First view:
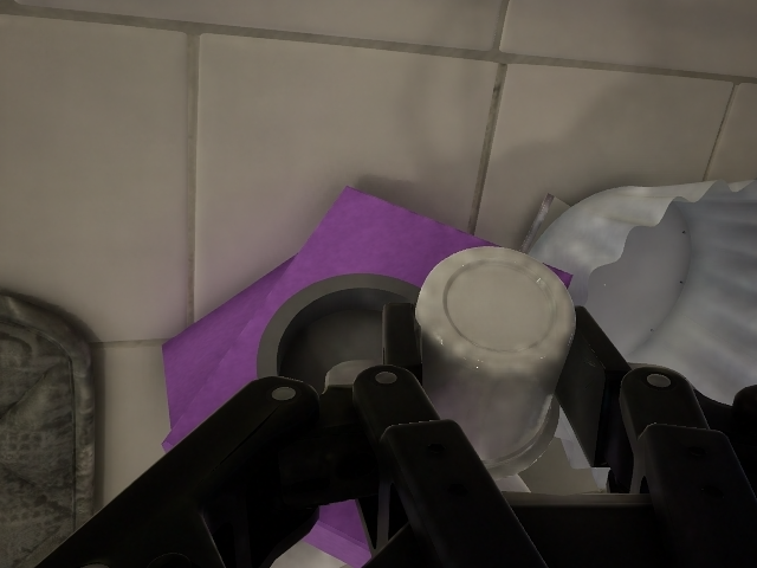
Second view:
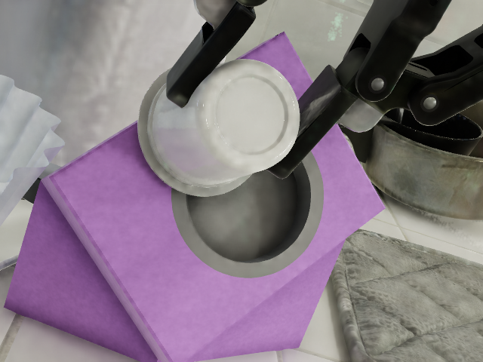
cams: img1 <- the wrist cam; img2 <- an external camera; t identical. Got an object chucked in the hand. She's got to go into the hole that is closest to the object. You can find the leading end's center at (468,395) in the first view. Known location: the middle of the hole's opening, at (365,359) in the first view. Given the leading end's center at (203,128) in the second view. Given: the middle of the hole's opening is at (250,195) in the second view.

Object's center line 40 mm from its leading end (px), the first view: (495,315)
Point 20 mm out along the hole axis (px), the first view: (368,321)
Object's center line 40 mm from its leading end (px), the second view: (245,116)
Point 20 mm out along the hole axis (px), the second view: (272,193)
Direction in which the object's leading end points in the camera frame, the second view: [-0.38, 0.04, 0.93]
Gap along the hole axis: 1.2 mm
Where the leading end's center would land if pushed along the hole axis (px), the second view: (202,128)
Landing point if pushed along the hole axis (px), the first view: (468,397)
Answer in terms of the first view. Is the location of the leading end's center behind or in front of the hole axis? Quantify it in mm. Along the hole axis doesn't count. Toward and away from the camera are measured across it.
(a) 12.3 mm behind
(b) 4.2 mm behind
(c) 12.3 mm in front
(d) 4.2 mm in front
d
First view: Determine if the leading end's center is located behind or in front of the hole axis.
In front
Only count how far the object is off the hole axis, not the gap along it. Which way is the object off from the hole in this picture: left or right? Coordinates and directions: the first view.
right
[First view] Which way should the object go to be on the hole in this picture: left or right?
left
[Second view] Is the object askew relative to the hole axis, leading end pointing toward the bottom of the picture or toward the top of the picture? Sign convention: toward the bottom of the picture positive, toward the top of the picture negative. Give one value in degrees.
-1
